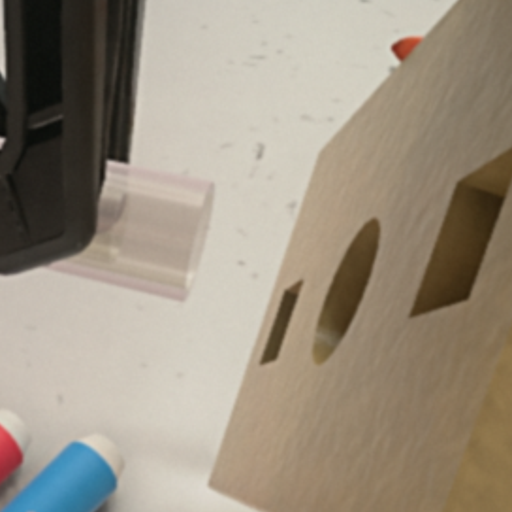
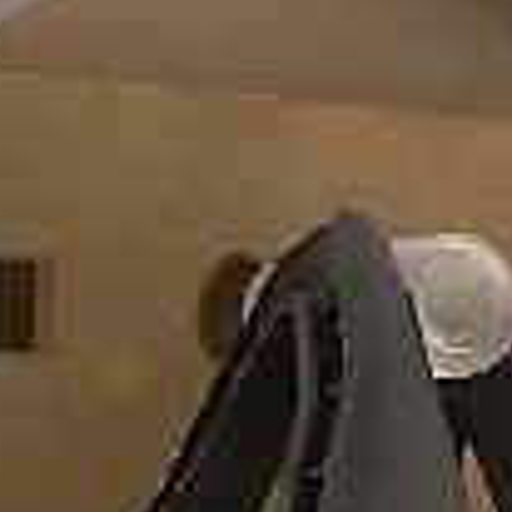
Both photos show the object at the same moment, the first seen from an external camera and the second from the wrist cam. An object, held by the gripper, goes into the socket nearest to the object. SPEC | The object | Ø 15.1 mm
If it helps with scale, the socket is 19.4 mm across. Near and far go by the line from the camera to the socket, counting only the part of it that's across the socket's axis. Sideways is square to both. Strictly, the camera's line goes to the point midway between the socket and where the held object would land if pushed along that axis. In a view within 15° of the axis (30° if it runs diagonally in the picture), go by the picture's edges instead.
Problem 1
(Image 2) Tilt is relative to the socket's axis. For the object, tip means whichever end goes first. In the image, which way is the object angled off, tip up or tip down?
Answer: Tip down
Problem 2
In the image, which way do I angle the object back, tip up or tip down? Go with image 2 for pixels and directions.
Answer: Tip up
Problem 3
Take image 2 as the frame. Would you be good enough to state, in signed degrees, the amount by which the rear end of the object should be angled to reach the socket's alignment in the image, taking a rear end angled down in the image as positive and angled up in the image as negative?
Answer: +3°
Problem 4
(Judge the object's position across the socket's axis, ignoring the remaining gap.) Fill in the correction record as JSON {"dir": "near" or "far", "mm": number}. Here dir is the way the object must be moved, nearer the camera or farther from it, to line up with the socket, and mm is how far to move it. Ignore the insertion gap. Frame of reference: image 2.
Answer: {"dir": "far", "mm": 1.6}
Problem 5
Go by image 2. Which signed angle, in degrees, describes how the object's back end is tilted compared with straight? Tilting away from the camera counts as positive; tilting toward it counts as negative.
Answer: +11°
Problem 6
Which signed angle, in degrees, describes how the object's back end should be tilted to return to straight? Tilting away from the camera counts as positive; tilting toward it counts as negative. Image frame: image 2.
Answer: -11°
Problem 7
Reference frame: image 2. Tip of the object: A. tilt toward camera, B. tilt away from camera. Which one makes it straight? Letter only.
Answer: B
